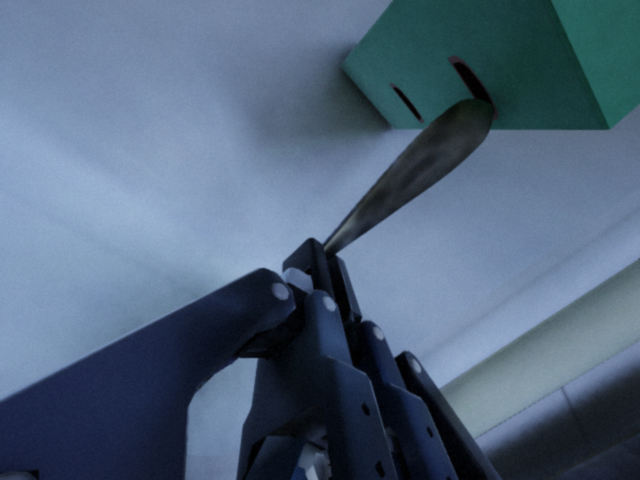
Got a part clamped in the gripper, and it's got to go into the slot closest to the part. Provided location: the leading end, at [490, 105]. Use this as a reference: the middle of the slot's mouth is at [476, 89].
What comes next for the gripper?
Tilt the part's back end 5° right and 4° closer to the camera, pivoting on its leading end. Move the part 8.0 mm left and 2.1 mm farther from the camera. Then push it straight in.
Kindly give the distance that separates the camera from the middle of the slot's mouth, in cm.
12.6 cm
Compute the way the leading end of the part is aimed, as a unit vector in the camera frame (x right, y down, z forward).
[0.71, -0.64, -0.30]
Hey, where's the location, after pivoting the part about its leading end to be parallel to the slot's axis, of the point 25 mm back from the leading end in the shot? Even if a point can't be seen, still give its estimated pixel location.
[438, 158]
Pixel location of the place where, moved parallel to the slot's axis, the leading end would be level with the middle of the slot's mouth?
[495, 100]
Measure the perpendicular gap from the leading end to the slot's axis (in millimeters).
8.3
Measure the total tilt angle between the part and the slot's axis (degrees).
6
